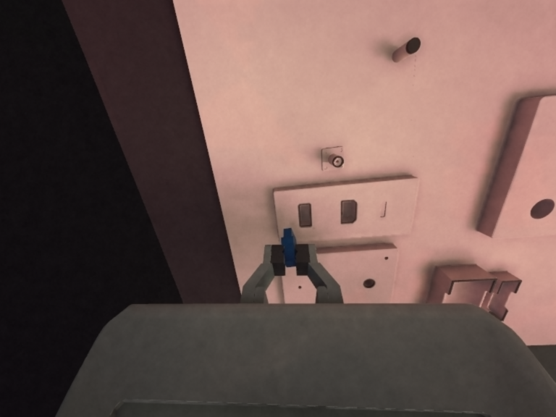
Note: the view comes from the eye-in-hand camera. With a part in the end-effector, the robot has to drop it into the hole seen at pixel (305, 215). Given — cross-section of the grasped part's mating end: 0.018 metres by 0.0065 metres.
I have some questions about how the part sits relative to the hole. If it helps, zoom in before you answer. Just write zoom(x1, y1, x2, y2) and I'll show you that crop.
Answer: zoom(230, 170, 340, 280)
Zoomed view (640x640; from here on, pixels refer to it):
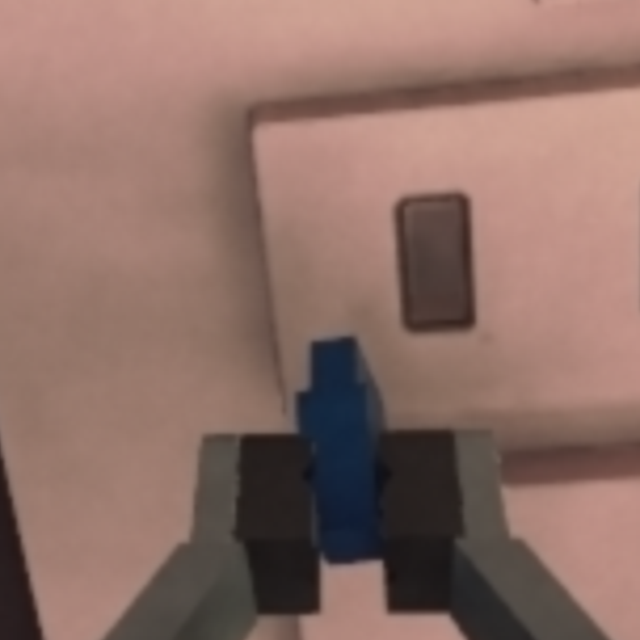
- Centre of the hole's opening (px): [436, 264]
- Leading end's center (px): [348, 373]
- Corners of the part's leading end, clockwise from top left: [309, 342], [355, 334], [384, 403], [342, 409]
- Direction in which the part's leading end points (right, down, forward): [0.02, -0.75, 0.66]
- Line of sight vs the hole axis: 25°
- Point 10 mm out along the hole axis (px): [443, 294]
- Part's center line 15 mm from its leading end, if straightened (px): [351, 432]
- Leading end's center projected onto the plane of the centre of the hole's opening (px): [345, 324]

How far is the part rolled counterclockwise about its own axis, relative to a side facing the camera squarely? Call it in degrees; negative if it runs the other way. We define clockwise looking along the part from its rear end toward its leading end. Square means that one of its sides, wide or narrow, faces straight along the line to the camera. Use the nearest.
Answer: 13

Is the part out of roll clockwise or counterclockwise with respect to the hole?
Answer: Counterclockwise

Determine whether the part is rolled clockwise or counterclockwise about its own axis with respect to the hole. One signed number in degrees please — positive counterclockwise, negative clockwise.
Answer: 10

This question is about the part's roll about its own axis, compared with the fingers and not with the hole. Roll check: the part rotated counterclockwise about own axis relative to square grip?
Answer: Yes

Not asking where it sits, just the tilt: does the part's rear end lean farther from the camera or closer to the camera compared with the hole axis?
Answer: Farther

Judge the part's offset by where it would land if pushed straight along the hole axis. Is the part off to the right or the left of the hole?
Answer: It's off to the left.

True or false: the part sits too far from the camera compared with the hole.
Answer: True

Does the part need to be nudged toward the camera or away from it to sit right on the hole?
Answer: Toward it

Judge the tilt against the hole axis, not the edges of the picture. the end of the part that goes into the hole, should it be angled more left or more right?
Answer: left

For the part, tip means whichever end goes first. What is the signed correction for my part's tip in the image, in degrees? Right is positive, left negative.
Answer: -4°
